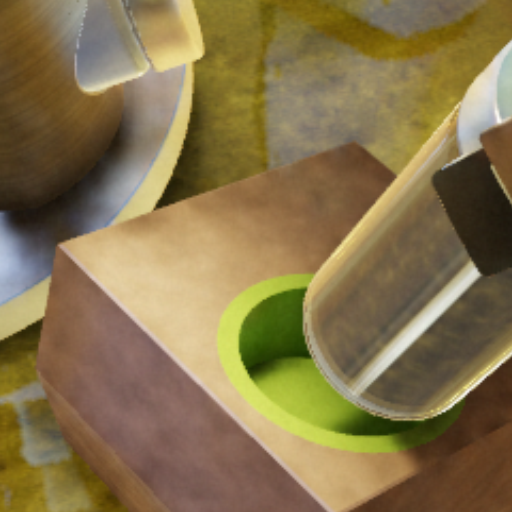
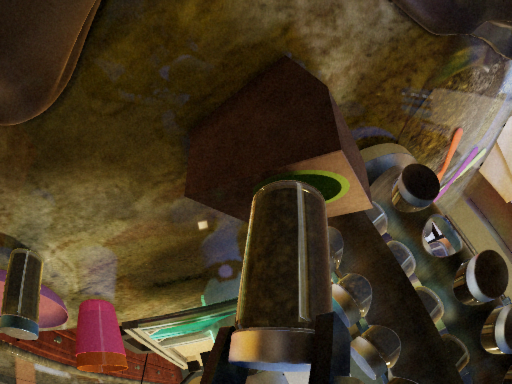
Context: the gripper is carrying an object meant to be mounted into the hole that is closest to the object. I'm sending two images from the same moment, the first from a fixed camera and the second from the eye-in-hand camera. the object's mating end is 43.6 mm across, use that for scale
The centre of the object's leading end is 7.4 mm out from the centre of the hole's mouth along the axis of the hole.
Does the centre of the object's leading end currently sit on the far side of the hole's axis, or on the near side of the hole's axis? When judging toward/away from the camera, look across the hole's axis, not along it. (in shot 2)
Near side
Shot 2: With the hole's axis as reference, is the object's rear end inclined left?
Yes
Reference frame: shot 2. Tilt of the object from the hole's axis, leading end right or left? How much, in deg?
3° right
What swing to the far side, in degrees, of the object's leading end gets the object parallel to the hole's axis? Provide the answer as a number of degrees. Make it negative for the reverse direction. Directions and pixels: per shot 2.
-21
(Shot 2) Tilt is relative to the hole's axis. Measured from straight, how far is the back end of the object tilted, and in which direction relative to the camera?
21°, toward the camera
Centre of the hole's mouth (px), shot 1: [343, 358]
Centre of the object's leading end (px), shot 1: [385, 338]
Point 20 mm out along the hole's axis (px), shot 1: [365, 294]
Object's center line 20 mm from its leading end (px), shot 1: [424, 298]
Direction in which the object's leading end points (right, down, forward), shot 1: [-0.39, 0.43, 0.82]
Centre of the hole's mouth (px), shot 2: [301, 192]
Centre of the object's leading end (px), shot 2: [288, 204]
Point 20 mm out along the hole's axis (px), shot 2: [303, 224]
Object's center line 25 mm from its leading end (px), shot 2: [287, 239]
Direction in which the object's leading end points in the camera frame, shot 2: [0.10, -0.72, 0.68]
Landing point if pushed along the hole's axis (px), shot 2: [288, 192]
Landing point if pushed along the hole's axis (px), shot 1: [377, 361]
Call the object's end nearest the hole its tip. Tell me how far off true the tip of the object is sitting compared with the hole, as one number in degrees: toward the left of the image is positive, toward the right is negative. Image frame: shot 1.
14°
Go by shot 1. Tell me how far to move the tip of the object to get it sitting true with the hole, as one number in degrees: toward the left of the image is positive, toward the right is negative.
-14°
